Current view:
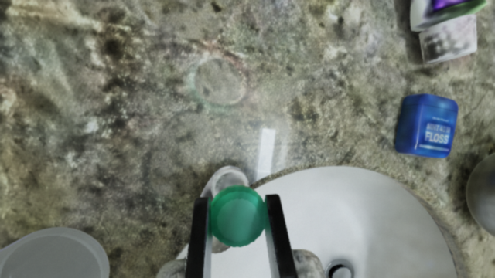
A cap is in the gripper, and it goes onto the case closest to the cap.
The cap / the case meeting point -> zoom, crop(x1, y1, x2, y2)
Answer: crop(160, 150, 280, 270)
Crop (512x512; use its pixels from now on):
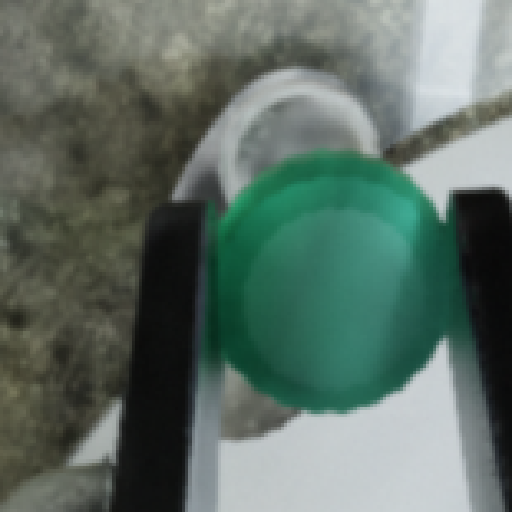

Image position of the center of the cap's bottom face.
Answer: (330, 268)

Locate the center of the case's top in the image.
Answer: (301, 166)

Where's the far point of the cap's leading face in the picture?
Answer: (357, 386)

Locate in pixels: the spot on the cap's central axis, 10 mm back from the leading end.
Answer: (334, 298)

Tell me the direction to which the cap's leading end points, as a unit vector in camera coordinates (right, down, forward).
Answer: [-0.10, 0.02, 0.99]

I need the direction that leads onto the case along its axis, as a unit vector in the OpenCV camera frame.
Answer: [-0.15, -0.05, 0.99]

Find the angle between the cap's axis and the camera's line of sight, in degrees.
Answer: 20°

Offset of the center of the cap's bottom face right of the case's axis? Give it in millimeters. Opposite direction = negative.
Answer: +0.7

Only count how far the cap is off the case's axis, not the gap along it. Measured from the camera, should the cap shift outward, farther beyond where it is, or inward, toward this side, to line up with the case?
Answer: Inward

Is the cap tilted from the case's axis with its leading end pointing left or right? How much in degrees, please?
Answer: Right, 2°

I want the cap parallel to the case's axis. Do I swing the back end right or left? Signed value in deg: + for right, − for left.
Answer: +2

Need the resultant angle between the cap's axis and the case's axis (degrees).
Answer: 5°
